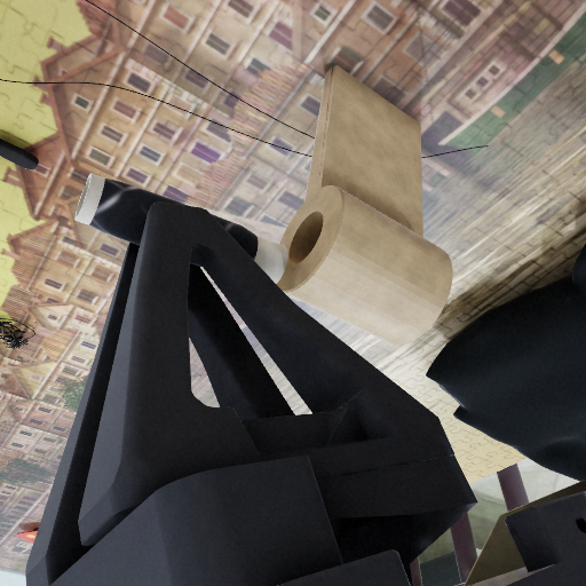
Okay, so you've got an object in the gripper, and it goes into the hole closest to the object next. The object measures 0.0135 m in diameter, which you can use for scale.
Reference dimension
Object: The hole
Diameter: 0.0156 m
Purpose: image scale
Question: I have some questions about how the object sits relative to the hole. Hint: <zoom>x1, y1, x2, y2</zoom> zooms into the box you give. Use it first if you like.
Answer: <zoom>120, 130, 410, 420</zoom>
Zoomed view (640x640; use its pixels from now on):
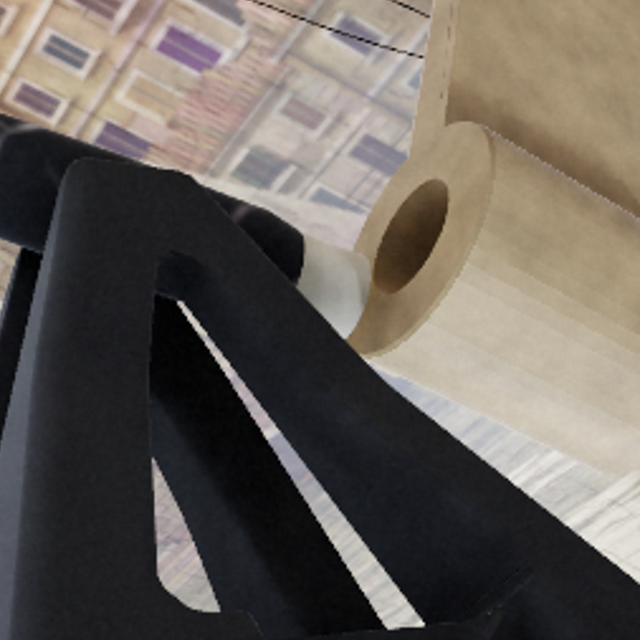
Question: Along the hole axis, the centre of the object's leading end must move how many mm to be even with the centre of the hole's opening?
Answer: 3 mm
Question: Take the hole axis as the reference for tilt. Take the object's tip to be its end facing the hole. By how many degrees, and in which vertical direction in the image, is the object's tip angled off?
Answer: 6° up
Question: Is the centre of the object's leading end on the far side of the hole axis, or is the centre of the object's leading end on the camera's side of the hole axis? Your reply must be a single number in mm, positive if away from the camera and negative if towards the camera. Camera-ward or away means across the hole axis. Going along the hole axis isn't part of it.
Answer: 2
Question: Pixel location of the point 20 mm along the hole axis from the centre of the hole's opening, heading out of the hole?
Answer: (269, 161)
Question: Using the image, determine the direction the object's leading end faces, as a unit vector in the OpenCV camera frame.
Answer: [0.85, 0.29, 0.44]
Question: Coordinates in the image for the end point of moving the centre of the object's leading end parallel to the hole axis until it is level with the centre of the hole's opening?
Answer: (365, 308)
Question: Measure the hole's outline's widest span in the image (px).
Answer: 130 px
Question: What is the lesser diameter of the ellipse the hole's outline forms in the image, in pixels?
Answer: 51 px
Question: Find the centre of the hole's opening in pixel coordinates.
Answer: (409, 236)
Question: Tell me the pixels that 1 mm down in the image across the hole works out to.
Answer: 8.3
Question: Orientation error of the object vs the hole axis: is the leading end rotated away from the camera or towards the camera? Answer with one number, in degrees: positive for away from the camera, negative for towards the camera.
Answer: 2
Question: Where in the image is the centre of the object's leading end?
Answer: (346, 299)
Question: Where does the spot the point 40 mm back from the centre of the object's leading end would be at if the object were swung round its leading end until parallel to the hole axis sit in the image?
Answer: (44, 148)
